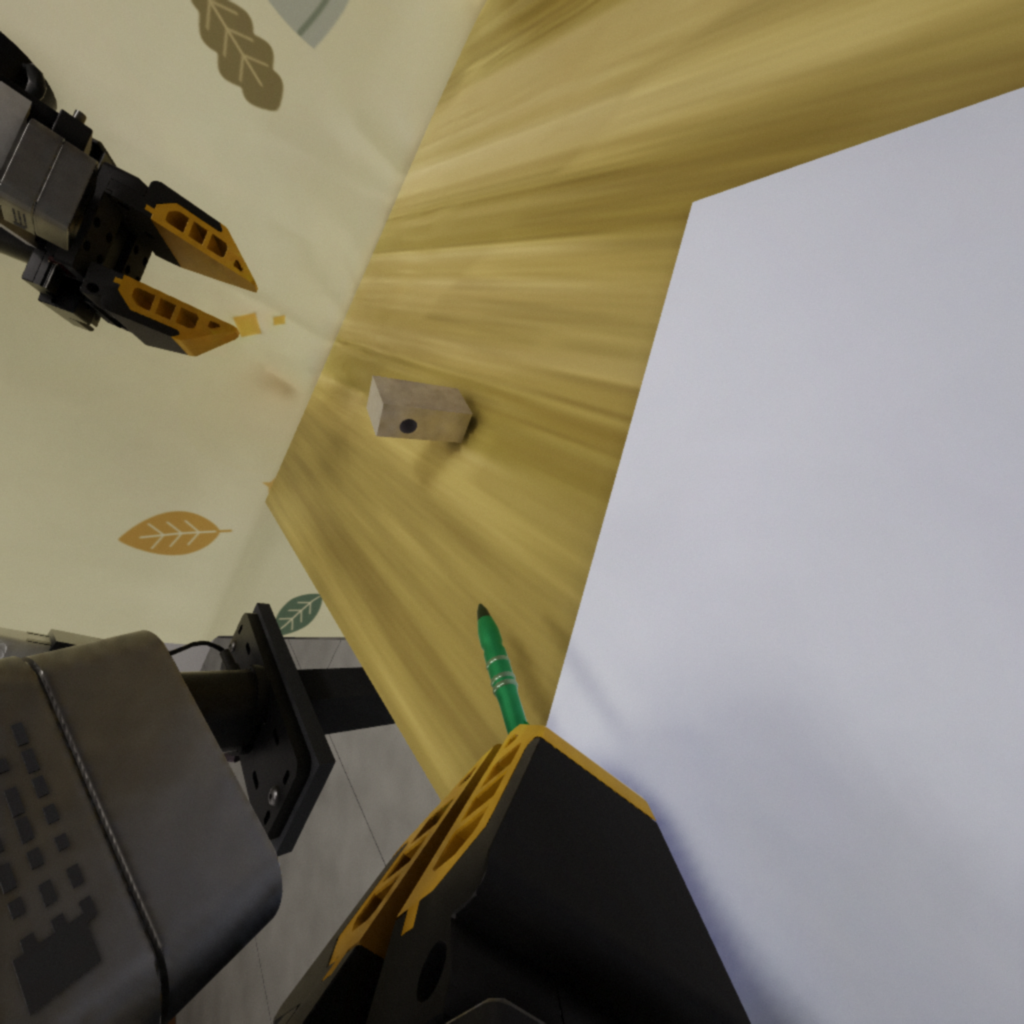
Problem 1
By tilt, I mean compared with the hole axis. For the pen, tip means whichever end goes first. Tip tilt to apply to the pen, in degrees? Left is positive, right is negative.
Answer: +4°
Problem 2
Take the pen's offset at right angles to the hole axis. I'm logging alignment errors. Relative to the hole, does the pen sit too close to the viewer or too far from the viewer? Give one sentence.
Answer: It sits too far from the viewer.
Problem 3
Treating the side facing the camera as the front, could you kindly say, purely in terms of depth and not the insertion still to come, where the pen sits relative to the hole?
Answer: Behind it
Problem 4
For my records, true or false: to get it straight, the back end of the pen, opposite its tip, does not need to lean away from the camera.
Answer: False
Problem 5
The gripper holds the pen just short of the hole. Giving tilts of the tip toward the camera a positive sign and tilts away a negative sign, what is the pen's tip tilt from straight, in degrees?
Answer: -15°
